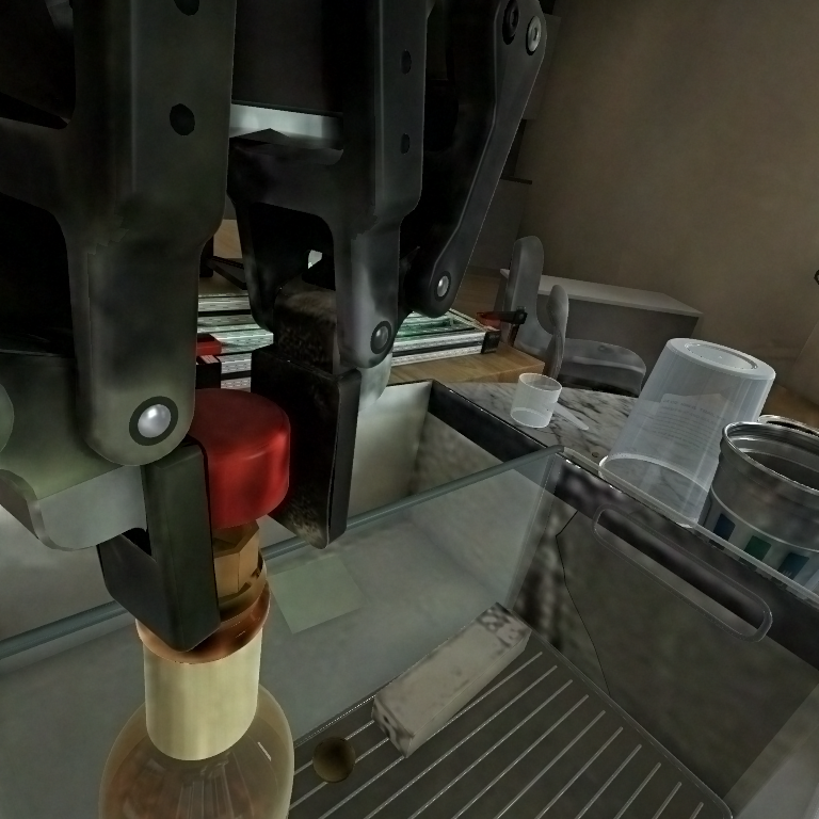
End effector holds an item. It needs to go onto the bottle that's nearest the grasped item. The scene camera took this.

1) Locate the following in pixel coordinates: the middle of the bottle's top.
[206, 526]
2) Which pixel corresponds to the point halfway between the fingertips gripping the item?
[238, 560]
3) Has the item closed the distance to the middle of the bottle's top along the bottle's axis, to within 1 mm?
No
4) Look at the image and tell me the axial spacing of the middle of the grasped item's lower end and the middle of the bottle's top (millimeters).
12.3 mm
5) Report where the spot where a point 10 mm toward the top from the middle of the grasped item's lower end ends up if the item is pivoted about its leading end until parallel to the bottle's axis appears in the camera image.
[219, 436]
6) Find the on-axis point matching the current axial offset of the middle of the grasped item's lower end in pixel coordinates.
[206, 474]
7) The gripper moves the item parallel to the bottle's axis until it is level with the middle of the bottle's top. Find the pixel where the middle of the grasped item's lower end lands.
[218, 536]
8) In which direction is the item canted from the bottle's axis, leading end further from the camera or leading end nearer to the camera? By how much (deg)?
Further, 1 deg
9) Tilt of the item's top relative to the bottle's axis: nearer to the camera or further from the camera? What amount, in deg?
Nearer, 1 deg
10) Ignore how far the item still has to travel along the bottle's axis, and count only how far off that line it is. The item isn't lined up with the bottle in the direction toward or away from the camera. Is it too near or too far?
Too near
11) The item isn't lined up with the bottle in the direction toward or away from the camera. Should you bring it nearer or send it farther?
Farther
